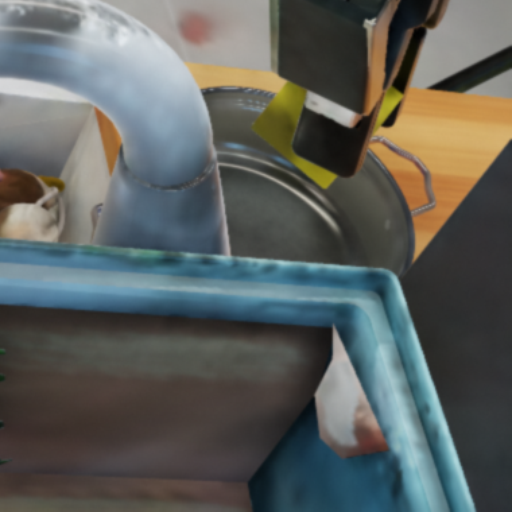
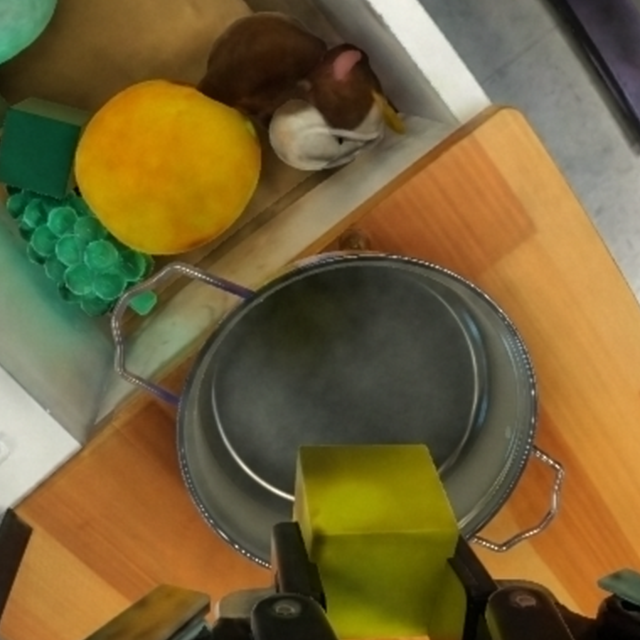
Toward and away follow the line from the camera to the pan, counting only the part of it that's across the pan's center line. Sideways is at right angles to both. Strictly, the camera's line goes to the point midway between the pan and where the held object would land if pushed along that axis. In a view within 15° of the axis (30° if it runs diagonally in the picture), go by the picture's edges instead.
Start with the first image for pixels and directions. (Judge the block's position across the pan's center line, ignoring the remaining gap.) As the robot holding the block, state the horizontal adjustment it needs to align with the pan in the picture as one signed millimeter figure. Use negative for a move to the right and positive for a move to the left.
-2.4 mm
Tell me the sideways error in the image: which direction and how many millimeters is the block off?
Left, 2.4 mm
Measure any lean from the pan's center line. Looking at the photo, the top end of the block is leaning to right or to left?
right
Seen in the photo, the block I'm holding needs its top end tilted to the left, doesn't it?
Yes
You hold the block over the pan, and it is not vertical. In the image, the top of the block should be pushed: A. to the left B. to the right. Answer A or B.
A
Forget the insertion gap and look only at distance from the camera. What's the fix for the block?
Move it away from the camera.
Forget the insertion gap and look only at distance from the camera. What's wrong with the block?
Too close to the camera.
